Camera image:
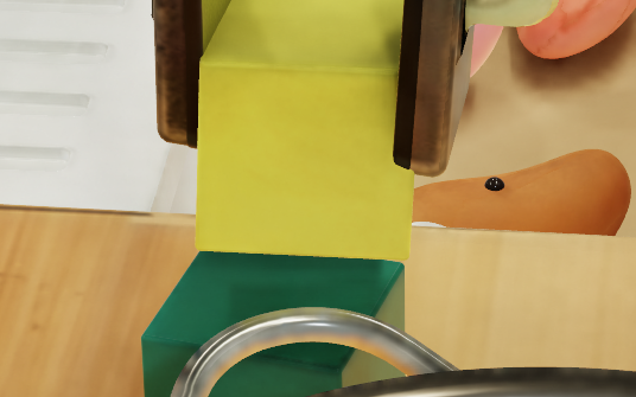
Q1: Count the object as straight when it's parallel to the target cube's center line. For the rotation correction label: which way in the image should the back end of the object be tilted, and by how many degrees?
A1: Left, 3°
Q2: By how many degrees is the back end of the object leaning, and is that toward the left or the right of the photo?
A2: 3°, toward the right.
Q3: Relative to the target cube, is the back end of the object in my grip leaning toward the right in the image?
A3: Yes
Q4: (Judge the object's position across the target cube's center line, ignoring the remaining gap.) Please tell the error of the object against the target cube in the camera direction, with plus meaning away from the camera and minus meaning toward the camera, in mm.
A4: +2.0 mm
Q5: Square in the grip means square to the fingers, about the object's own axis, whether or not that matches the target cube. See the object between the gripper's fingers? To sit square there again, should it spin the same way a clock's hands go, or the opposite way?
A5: It should spin the same way as a clock's hands, by 10°.
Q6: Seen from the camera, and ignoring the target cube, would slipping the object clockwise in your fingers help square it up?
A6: Yes
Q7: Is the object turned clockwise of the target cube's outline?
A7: No.
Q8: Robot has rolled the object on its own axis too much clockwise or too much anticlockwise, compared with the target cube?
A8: anticlockwise
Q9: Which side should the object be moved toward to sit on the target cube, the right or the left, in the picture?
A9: left
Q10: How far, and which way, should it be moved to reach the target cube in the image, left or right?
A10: 4.7 mm left
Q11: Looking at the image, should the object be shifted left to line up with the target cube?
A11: Yes
